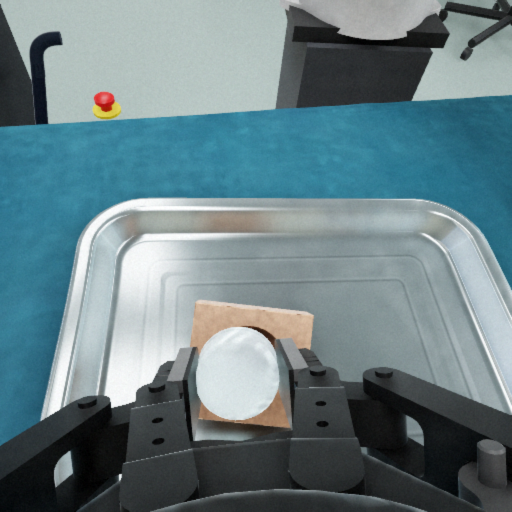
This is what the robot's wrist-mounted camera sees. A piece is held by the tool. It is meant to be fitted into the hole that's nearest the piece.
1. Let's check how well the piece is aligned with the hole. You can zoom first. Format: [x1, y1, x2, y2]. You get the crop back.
[120, 260, 320, 460]
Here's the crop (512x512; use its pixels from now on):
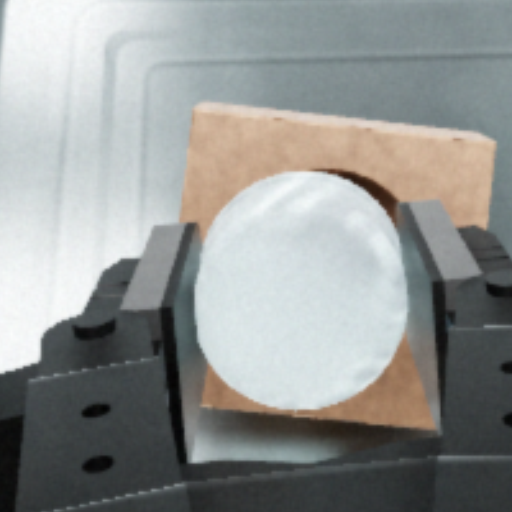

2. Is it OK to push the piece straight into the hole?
Not yet. Swing the piece's back end 8 deg up in the image, pivoting on its leading end. Move the piece 4.2 mm right and 5.7 mm down in the image. Then guide it straight in.

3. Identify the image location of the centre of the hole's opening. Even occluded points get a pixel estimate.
(324, 269)

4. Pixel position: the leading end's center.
(301, 267)

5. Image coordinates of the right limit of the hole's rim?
(424, 268)

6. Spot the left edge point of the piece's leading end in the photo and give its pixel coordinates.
(199, 270)

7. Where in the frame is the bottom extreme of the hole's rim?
(324, 371)

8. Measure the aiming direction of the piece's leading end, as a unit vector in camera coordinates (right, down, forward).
[-0.07, -0.10, 0.99]

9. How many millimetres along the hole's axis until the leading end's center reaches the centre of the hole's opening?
Unclear from nearly end-on: roughly 17 to 38 mm. A side view would settle it.

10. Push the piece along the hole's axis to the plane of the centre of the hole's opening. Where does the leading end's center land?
(301, 238)
